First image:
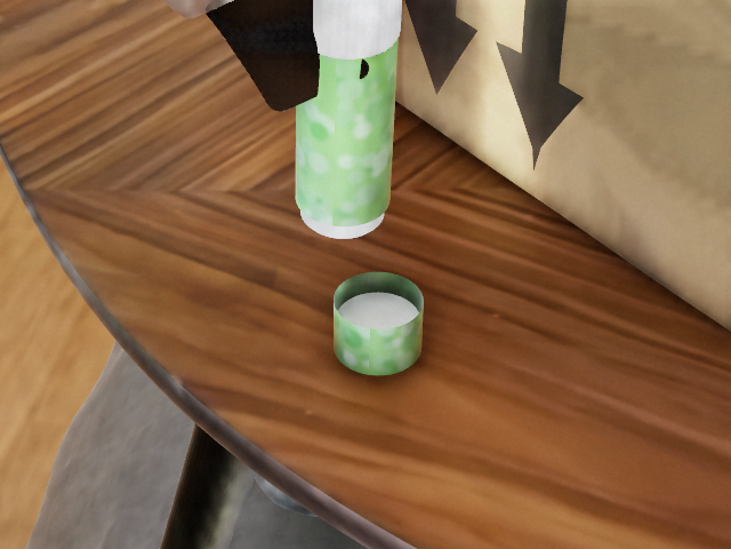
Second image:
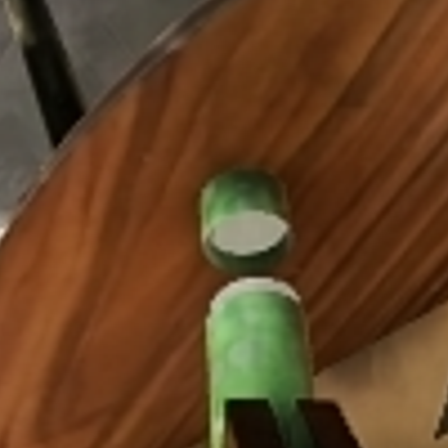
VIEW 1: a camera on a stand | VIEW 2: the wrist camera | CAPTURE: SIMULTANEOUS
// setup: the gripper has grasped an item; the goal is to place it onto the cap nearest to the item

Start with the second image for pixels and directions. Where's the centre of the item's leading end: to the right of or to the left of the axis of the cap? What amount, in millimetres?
left, 0.2 mm
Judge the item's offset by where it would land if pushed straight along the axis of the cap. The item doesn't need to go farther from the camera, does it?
Yes, it does.
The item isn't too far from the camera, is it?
No, it isn't.
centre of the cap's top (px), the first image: (378, 317)
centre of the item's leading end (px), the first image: (342, 216)
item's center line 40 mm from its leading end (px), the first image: (345, 41)
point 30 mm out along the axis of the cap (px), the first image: (381, 200)
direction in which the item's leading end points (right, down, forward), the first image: [-0.02, 0.76, 0.65]
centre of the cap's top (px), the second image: (246, 227)
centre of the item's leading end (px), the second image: (254, 302)
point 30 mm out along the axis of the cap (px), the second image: (260, 342)
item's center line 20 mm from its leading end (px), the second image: (263, 392)
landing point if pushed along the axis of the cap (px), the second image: (242, 201)
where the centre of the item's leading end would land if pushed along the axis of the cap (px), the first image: (342, 318)
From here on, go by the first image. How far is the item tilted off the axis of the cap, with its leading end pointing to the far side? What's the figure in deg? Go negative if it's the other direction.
1
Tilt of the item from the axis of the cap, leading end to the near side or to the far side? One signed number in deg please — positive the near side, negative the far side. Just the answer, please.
-1
